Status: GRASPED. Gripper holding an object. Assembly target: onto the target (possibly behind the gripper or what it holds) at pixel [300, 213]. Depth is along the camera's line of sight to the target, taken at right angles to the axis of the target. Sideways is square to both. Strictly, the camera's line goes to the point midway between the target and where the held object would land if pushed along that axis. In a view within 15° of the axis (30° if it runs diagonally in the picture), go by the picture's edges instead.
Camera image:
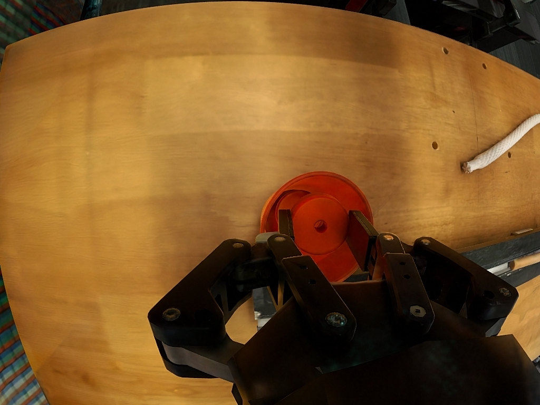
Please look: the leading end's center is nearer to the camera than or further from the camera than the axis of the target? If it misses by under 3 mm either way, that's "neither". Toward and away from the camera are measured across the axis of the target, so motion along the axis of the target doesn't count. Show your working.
Leading end at (317, 221), target at (300, 213)
Gap along the axis ≈ 44.2 mm
Pushed straight on, it lands at (301, 213)
Its miss has a component of 1.1 px further from the camera
Scale that way ≈ 1.23 px/mm
Offset = 1.1 / 1.23 = 0.9 mm
Final answer: neither
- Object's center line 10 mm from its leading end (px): (320, 226)
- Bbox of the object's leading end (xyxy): [287, 192, 345, 249]
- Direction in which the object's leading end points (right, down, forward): [-0.01, -0.18, 0.98]
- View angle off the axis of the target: 15 deg
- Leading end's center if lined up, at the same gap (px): (316, 221)
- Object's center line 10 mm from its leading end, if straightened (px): (322, 224)
